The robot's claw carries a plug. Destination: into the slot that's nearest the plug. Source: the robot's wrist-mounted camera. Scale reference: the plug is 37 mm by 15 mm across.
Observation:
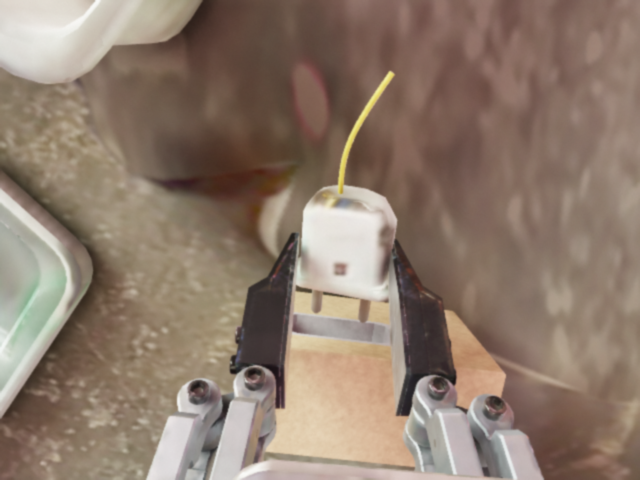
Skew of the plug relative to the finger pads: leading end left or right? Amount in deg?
0.7° left
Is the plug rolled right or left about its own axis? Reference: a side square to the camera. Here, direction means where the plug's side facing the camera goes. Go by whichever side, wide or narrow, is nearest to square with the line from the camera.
left
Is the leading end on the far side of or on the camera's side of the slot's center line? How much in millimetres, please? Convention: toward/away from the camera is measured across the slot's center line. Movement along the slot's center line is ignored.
0.2 mm to the far side
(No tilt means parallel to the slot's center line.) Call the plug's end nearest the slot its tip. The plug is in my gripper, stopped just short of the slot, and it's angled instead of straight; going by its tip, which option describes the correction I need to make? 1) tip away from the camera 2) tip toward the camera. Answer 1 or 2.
2
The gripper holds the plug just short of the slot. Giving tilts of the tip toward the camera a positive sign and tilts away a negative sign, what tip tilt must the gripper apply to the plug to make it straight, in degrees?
+23.9°
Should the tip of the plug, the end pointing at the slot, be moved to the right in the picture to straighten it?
No
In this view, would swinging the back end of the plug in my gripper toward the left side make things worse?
Yes
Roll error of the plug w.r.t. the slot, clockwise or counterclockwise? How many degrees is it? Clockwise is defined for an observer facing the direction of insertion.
12.8° clockwise
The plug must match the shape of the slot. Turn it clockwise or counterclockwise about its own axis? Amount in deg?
12.8° counterclockwise
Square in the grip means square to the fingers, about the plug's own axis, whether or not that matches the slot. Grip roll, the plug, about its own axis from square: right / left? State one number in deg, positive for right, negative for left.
-10.9
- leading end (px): (339, 316)
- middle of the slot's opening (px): (338, 328)
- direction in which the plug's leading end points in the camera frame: [-0.06, 0.81, 0.58]
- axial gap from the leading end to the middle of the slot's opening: 4.5 mm
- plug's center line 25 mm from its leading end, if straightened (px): (349, 251)
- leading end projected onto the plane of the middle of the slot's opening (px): (337, 327)
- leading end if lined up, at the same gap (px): (340, 316)
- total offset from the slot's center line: 0.4 mm
